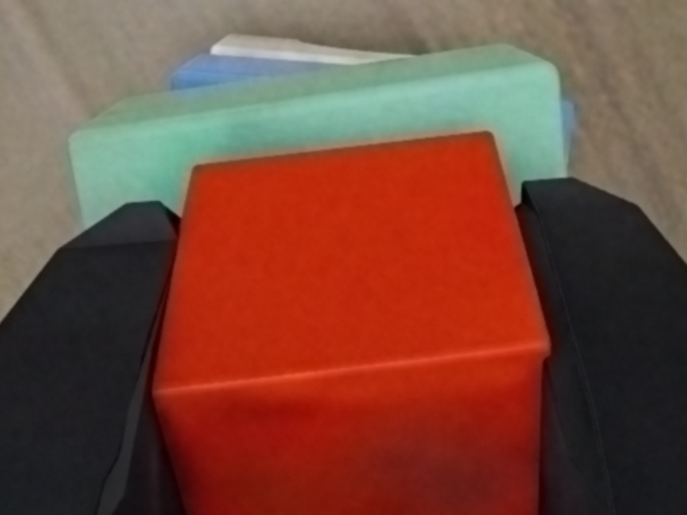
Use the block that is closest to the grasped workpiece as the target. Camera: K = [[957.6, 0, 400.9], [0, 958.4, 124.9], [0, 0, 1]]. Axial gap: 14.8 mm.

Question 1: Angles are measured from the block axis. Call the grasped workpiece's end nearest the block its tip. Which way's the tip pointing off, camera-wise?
Toward the camera.

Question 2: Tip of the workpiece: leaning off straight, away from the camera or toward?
Toward

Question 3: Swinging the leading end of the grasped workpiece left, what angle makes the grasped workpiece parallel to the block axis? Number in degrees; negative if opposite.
1

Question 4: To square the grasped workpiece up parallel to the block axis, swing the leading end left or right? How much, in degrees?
Left, 1°

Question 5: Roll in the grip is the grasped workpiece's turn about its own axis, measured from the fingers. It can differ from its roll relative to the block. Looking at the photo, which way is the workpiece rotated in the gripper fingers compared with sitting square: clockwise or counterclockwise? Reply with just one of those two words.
counterclockwise

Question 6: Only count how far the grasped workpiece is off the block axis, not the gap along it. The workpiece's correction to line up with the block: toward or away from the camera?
Toward

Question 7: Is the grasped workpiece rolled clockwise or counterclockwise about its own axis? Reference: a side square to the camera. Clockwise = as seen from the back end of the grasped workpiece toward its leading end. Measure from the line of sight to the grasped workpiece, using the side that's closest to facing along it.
Counterclockwise

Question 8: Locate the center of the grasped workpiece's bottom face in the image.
(358, 259)

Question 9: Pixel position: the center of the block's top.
(331, 217)

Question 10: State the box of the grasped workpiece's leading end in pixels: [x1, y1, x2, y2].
[189, 127, 502, 372]

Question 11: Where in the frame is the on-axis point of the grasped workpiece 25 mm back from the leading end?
(367, 456)

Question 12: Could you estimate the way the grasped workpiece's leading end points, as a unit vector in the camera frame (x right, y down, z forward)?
[-0.07, -0.53, 0.85]

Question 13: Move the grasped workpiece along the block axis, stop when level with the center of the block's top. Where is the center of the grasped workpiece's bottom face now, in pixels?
(354, 221)

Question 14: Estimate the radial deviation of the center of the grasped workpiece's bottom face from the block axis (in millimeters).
2.8 mm
